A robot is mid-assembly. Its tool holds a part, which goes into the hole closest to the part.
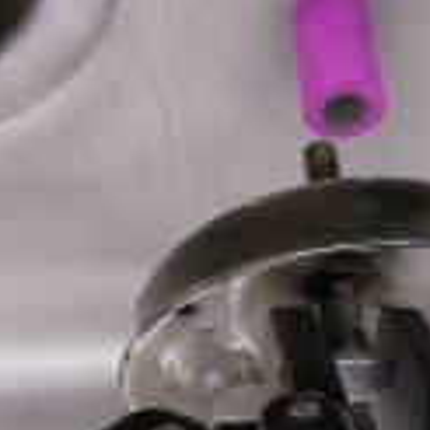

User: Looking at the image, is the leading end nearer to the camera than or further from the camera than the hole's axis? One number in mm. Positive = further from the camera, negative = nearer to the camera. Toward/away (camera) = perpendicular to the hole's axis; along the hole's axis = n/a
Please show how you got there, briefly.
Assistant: Leading end at (319, 148), hole at (345, 110)
Gap along the axis ≈ 10.0 mm
Pushed straight in, it lands at (314, 110)
Its miss has a component of 5.8 px nearer to the camera
Scale that way ≈ 3.38 px/mm
Offset = 5.8 / 3.38 = 1.7 mm
=> -1.7

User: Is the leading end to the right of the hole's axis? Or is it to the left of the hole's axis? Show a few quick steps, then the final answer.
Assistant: Leading end at (319, 148), hole at (345, 110)
Gap along the axis ≈ 10.0 mm
Pushed straight in, it lands at (314, 110)
Its miss has a component of 30.9 px to the left
Scale that way ≈ 5.01 px/mm
Offset = 30.9 / 5.01 = 6.2 mm
=> left
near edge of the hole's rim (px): (343, 95)
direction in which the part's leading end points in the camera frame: [-0.03, -0.86, 0.51]
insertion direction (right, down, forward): [-0.04, -0.87, 0.50]
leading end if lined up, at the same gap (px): (351, 148)
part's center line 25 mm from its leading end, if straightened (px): (333, 252)
